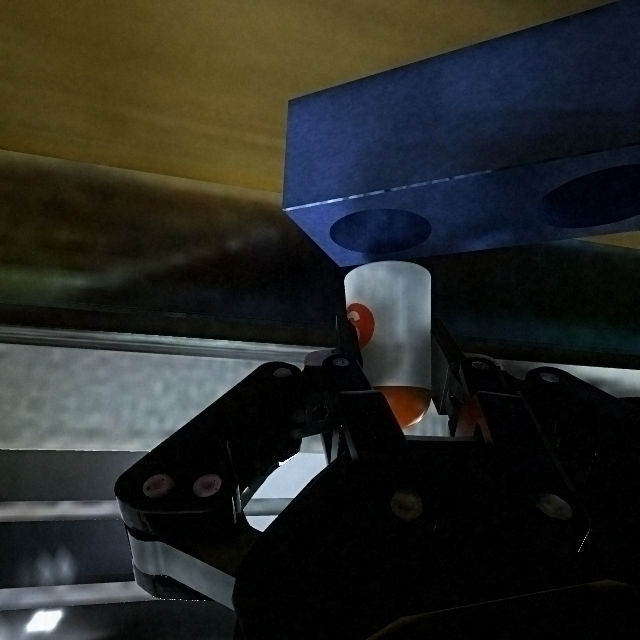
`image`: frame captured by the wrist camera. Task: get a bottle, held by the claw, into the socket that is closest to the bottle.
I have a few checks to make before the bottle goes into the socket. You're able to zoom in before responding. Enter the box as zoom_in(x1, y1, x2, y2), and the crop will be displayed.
zoom_in(200, 140, 550, 490)
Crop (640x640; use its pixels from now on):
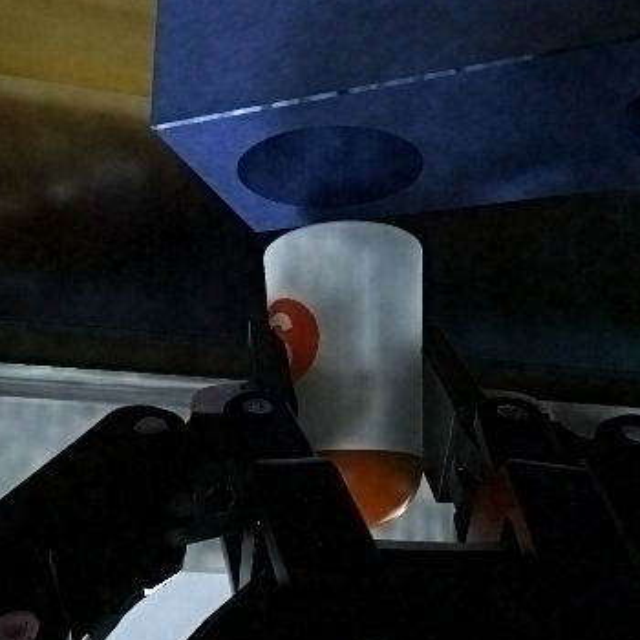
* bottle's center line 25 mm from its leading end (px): (345, 361)
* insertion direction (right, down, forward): [0.03, -0.97, 0.24]
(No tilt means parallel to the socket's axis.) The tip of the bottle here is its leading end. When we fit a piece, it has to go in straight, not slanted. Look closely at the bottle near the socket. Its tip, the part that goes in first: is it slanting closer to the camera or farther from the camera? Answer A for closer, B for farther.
B
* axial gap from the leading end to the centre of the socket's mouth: 0.0137 m
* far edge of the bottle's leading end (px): (341, 282)
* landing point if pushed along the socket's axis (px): (341, 196)
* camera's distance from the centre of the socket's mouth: 16.6 cm
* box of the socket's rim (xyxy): [237, 125, 423, 207]
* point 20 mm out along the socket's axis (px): (329, 261)
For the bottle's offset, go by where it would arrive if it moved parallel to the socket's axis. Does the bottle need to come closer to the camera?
Yes.
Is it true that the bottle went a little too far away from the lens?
Yes
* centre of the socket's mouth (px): (328, 171)
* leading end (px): (341, 253)
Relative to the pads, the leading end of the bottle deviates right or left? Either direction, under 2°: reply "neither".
neither
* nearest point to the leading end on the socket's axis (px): (328, 232)
